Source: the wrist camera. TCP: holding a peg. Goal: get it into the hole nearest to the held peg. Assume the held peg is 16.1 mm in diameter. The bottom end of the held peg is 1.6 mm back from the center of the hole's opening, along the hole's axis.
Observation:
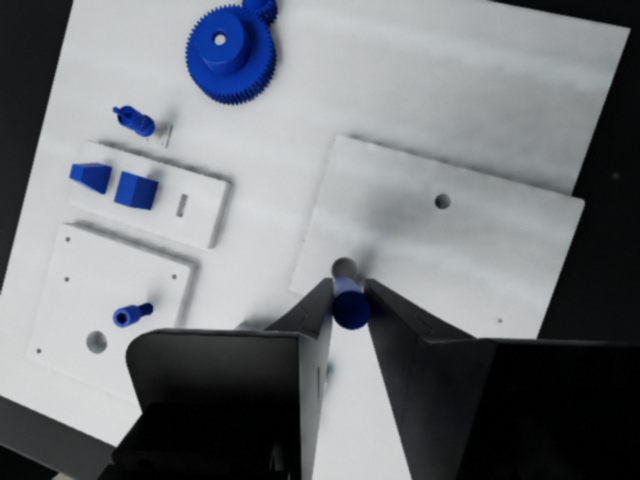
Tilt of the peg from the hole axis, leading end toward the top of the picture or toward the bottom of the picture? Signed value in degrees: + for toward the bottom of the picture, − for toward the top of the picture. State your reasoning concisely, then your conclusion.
Leading end at (343, 289)
30 mm back along its center line: (347, 300)
If it were straight, that would be at (344, 303)
The difference has a component of 3.7 px toward the top of the picture
At about 2.01 px/mm, that's 3.7 / 2.01 = 1.8 mm
Its tail end leans asin(1.8 / 30) = 3° that way, so its leading end points toward the bottom of the picture
=> 3

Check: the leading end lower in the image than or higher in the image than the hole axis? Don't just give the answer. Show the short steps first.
Leading end at (343, 289), hole at (344, 270)
Gap along the axis ≈ 1.6 mm
Pushed straight in, it lands at (343, 288)
Its miss has a component of 18.3 px toward the bottom of the picture
Scale that way ≈ 1.57 px/mm
Offset = 18.3 / 1.57 = 11.7 mm
=> Lower
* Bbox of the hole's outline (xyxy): [331, 257, 358, 283]
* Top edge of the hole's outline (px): (344, 257)
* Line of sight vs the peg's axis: 10°
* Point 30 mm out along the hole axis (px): (345, 279)
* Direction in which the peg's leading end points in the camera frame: [0.04, 0.05, 1.00]
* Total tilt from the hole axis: 5°
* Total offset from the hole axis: 11.7 mm
